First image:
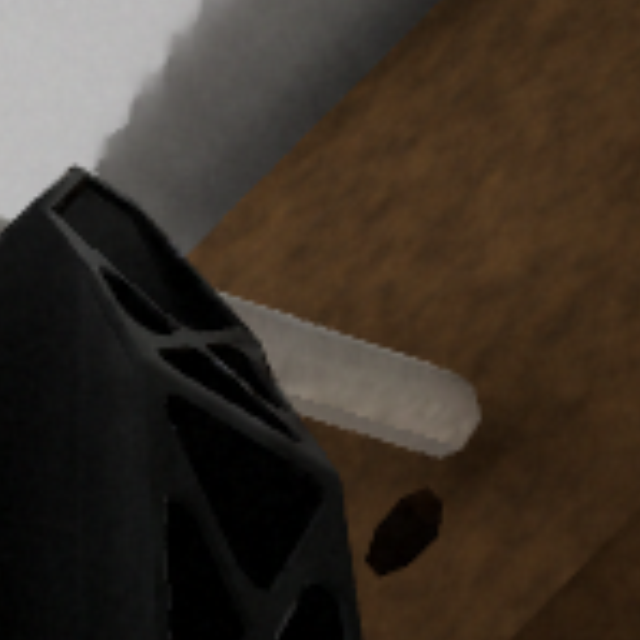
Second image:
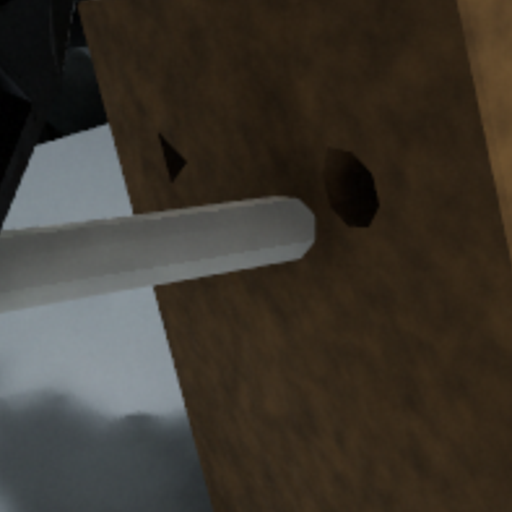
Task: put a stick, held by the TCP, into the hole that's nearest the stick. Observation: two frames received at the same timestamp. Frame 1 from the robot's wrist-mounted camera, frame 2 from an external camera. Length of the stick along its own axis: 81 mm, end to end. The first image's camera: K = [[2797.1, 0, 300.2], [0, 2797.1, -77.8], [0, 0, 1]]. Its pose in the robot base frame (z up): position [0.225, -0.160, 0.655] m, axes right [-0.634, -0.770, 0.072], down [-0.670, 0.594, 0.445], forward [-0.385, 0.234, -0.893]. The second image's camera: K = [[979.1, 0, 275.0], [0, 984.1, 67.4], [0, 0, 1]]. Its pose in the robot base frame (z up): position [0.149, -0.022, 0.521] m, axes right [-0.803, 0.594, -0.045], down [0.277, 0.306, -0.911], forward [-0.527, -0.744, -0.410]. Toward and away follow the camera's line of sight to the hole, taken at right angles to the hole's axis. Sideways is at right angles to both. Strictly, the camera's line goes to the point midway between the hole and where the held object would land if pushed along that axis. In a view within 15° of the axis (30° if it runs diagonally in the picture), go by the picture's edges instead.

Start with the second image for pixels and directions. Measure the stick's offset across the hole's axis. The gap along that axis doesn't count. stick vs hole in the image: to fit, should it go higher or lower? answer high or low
high

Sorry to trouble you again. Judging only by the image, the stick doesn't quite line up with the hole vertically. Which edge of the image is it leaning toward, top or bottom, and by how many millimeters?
Bottom, 1.1 mm

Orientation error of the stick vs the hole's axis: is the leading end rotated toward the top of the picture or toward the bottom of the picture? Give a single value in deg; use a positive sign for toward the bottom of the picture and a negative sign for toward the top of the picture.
10

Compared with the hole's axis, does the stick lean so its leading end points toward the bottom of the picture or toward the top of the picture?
down

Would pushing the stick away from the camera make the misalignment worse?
Yes

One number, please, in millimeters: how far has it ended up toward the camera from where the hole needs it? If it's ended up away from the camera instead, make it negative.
-10.2 mm

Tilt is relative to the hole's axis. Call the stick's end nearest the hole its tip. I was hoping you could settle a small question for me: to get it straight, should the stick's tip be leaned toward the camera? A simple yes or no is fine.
Yes

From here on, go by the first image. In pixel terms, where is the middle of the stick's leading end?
[449, 415]

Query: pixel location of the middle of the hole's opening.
[404, 531]

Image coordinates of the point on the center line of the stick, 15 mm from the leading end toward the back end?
[325, 375]

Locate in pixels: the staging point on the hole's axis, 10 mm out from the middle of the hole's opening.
[327, 459]

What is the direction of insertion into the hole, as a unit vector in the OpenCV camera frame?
[0.63, 0.67, 0.39]

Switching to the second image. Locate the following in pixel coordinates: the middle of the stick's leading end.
[289, 228]

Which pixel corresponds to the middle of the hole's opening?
[349, 189]

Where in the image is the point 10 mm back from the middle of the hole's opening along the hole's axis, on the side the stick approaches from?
[263, 228]

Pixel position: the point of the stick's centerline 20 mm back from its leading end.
[143, 249]

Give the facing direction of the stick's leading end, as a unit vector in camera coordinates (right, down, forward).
[0.63, 0.04, 0.77]

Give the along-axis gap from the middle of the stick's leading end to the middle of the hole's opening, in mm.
1.9

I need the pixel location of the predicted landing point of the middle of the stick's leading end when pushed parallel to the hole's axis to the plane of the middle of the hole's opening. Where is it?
[304, 221]

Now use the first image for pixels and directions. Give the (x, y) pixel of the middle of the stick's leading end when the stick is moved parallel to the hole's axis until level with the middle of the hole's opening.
[463, 429]
